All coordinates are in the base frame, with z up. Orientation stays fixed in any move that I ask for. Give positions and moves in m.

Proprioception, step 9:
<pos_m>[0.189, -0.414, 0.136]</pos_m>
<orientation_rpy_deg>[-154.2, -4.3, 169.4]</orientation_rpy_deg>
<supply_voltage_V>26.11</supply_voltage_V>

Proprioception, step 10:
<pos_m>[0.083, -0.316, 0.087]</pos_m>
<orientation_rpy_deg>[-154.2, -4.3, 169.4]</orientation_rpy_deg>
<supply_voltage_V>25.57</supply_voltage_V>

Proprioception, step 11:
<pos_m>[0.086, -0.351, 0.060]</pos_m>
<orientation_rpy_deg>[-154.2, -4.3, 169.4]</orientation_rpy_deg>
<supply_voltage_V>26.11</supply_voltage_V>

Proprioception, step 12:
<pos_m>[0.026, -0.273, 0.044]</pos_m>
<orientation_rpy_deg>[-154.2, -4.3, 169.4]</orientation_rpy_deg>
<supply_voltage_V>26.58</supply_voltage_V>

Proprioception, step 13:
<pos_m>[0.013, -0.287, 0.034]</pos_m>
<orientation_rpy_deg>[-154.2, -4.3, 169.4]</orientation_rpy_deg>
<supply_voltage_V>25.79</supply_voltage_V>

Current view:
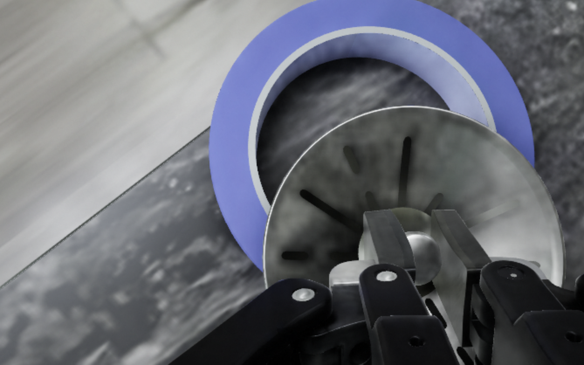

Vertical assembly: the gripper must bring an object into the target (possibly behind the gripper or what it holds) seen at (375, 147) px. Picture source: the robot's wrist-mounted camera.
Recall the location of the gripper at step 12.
[0.026, -0.273, 0.044]
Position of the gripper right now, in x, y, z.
[0.013, -0.287, 0.034]
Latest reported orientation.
[-154.2, -4.3, 169.4]
